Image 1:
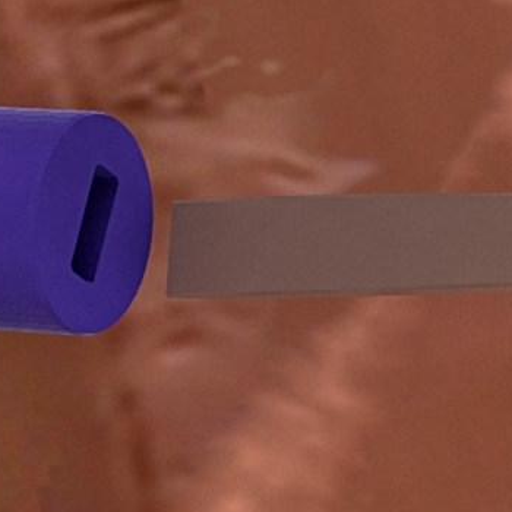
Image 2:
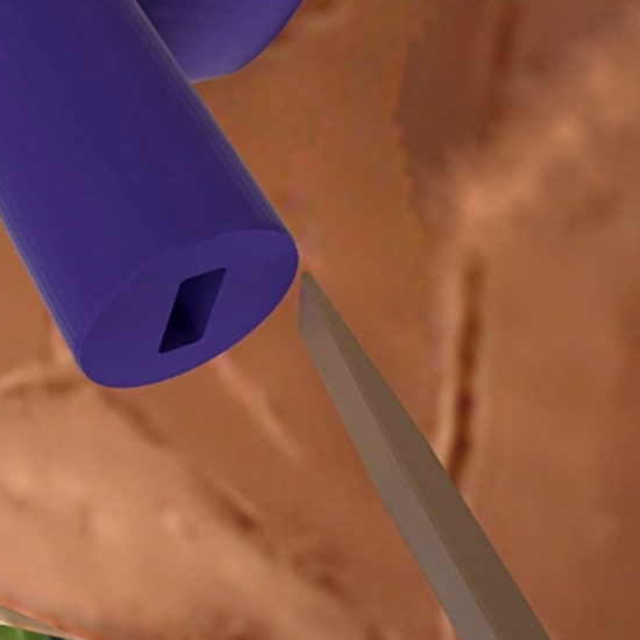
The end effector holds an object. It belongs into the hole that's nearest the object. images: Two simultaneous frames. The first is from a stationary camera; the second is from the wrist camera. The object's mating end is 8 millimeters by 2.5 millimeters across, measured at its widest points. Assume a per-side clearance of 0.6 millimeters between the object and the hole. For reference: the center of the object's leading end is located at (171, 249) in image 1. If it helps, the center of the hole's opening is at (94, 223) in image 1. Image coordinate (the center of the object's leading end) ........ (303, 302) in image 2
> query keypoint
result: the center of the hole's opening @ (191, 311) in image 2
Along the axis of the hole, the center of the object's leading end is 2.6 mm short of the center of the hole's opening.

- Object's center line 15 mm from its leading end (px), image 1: (328, 245)
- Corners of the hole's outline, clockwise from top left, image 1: (97, 161), (119, 179), (92, 286), (69, 268)
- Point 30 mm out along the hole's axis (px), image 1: (425, 243)
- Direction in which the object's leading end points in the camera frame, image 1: [-0.76, 0.03, 0.65]
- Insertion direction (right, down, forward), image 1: [-0.79, -0.04, 0.61]
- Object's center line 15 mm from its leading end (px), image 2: (405, 474)
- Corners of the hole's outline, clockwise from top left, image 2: (181, 280), (227, 265), (201, 340), (156, 355)
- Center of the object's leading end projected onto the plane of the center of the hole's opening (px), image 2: (285, 274)
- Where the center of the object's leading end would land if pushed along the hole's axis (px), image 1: (143, 247)
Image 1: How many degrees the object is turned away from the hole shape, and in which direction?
13° counterclockwise
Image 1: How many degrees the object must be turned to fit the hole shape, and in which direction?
13° clockwise
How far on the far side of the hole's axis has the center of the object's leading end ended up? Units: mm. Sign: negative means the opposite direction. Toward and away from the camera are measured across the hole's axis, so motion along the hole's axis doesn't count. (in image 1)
+7.6
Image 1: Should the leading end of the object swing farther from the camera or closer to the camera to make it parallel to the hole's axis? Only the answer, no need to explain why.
Closer
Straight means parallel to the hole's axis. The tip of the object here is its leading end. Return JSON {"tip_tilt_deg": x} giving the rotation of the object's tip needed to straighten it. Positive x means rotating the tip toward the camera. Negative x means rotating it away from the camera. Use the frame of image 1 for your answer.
{"tip_tilt_deg": 3}
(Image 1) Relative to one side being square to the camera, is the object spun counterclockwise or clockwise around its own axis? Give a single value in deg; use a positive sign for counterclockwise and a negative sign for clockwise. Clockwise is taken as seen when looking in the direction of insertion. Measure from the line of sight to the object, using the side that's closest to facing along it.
-9
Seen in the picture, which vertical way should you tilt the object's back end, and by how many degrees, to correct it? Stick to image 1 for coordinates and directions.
Down, 4°
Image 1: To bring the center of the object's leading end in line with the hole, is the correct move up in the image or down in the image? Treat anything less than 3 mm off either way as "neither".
neither
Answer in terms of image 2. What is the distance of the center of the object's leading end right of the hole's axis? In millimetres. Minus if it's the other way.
+7.2
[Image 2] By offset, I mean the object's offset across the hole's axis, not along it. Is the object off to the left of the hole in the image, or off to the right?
It's off to the right.
